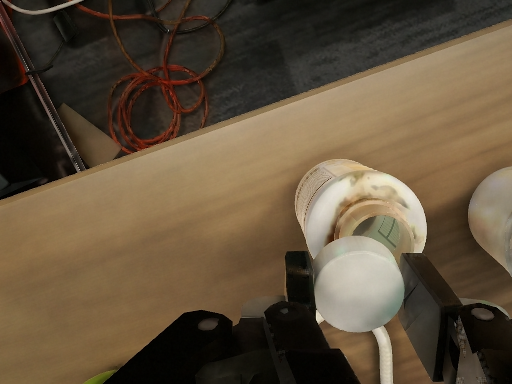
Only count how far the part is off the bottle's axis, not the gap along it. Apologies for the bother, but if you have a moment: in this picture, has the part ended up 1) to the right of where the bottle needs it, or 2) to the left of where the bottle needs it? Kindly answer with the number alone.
2
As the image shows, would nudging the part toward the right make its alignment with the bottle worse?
No
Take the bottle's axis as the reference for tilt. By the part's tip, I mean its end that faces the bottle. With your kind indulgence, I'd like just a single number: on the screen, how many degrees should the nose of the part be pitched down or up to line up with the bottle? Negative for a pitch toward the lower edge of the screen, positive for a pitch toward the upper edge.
-10°
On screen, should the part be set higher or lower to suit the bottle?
higher
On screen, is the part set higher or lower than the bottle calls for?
lower
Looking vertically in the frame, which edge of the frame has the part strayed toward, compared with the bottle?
The bottom edge
